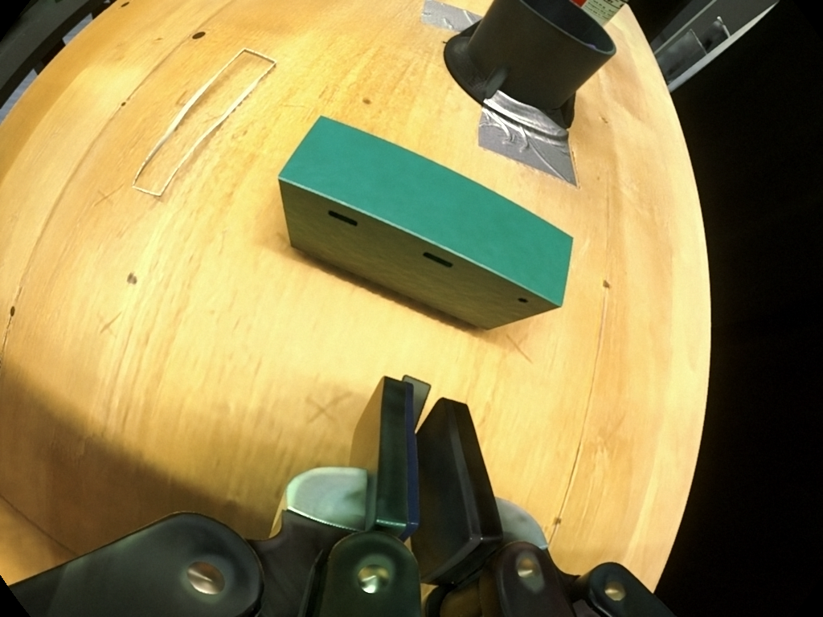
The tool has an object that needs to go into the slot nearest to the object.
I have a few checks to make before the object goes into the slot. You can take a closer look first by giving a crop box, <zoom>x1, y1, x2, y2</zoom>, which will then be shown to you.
<zoom>350, 190, 580, 420</zoom>
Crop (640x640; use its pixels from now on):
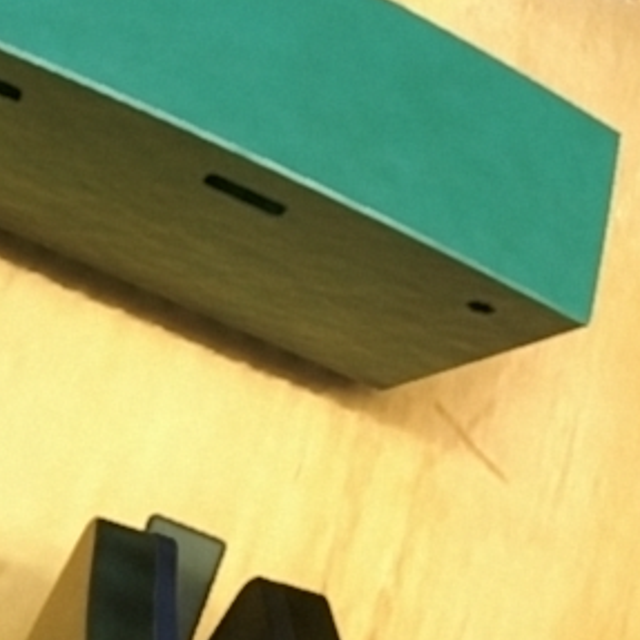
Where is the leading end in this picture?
(190, 526)
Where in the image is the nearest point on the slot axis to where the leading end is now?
(132, 507)
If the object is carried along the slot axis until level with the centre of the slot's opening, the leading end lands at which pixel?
(300, 204)
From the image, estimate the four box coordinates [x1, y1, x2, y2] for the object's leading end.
[149, 510, 229, 540]
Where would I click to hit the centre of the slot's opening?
(245, 195)
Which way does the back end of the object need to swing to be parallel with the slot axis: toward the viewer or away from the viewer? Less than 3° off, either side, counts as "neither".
neither
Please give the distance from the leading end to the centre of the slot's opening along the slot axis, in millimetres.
34.6 mm
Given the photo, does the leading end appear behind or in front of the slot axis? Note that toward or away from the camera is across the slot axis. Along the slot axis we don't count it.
in front
